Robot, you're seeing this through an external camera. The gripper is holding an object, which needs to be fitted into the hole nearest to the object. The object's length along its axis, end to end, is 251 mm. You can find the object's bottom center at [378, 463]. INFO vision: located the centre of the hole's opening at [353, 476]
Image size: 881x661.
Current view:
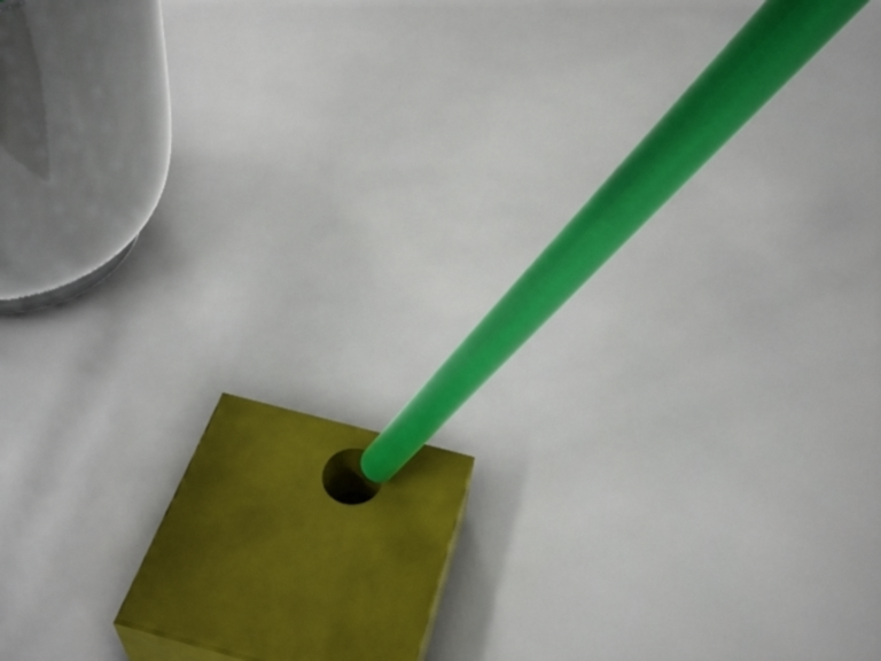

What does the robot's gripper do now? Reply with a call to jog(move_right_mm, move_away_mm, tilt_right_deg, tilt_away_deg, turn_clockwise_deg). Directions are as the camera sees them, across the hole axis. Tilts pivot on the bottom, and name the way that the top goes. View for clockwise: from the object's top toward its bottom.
jog(-5.1, -1.0, -17, 11, 0)
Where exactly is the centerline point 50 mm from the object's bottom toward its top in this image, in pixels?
[471, 366]
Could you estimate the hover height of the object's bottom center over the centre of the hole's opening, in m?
0.003 m
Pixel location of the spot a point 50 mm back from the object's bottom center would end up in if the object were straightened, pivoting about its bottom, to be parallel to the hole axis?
[382, 309]
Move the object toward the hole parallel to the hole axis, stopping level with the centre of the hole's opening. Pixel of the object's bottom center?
[378, 471]
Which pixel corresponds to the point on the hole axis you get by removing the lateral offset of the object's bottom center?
[353, 468]
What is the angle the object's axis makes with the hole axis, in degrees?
20.5°
